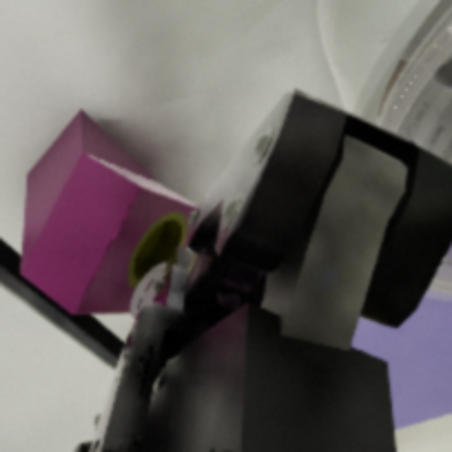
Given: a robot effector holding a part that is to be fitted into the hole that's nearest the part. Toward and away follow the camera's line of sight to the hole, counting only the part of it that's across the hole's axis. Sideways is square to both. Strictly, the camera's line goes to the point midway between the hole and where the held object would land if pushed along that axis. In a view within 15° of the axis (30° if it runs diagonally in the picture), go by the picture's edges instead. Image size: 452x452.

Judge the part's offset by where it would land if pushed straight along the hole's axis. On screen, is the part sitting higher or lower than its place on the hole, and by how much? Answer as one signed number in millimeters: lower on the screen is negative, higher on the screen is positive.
-11.5 mm
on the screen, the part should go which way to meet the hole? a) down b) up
b
